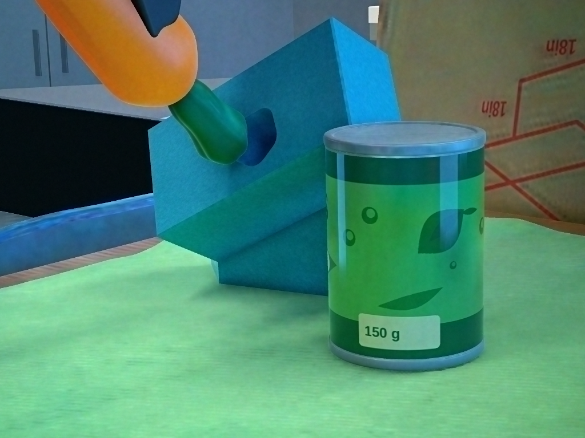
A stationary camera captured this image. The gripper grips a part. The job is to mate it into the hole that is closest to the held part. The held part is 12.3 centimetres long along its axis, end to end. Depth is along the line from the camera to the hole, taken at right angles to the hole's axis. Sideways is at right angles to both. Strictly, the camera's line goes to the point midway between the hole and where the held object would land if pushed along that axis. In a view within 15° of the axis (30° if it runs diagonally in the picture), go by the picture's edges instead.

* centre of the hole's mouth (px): (254, 137)
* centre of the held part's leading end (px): (234, 151)
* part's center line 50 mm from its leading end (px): (138, 41)
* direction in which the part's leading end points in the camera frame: [0.51, 0.58, 0.63]
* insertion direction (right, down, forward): [0.63, 0.30, 0.71]
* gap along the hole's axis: 4.7 mm
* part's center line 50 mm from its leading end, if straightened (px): (115, 90)
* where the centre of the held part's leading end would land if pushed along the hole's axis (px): (245, 156)

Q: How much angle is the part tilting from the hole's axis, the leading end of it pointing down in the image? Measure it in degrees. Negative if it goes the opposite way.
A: 17.5

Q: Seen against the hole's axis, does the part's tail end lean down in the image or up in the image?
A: up
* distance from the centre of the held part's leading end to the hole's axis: 6.7 mm
